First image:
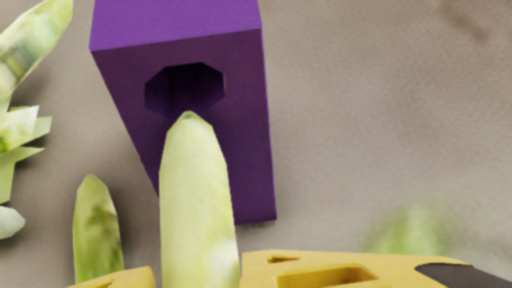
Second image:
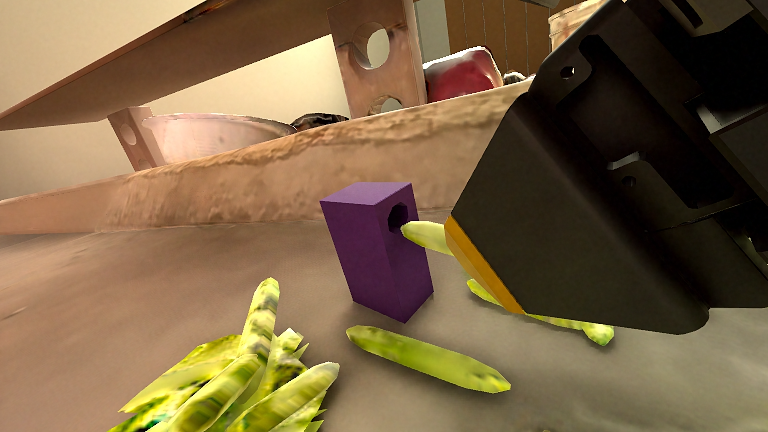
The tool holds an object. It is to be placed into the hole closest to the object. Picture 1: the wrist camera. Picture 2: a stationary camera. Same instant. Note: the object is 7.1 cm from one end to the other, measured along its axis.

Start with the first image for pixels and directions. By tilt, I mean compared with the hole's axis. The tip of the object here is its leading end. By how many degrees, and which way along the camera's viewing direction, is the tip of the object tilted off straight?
7° toward the camera
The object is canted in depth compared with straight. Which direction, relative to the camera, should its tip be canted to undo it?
Away from the camera
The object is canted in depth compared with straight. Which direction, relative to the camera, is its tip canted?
Toward the camera
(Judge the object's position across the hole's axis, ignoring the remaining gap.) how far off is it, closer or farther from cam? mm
farther, 5.3 mm
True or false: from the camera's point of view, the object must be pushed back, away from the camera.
False
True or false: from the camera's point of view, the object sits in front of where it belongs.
False
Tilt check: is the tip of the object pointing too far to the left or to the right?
left
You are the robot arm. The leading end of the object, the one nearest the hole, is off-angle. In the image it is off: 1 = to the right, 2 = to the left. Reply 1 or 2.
2
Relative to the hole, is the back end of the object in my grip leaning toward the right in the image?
Yes
